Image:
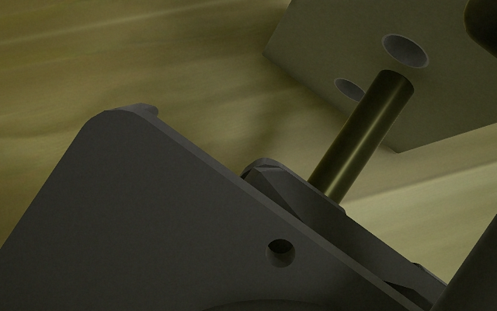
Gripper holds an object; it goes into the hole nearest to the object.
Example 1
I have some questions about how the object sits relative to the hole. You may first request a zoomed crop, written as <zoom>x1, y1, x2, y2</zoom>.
<zoom>280, 0, 480, 200</zoom>
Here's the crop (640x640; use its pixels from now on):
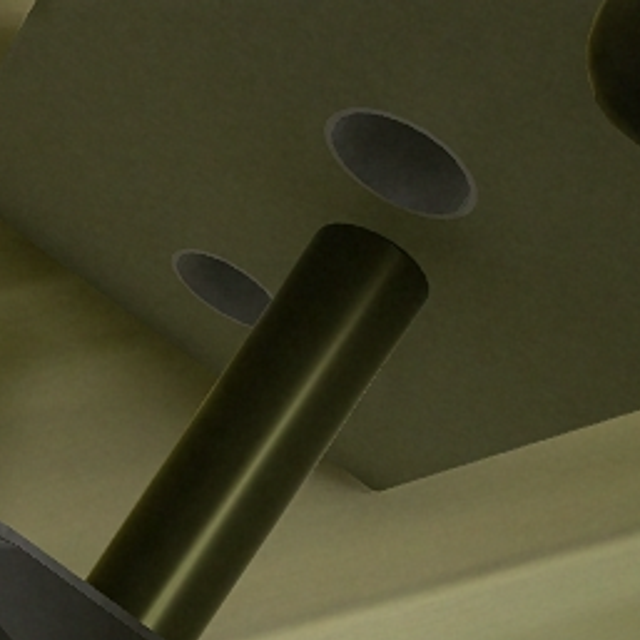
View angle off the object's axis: 63°
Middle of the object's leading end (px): [374, 260]
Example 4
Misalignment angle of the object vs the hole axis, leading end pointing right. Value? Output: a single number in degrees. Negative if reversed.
-1
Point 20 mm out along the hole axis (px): [296, 319]
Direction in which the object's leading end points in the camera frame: [0.56, -0.80, 0.21]
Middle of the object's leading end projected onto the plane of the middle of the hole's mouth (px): [405, 214]
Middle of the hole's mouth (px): [399, 164]
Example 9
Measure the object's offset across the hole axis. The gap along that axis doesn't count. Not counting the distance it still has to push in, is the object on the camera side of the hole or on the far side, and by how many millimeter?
On the far side, 8.6 mm.
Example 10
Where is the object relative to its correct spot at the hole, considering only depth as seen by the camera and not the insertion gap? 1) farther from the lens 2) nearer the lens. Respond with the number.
1
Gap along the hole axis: 6.3 mm
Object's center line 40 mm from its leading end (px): [175, 568]
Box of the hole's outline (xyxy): [331, 113, 469, 214]
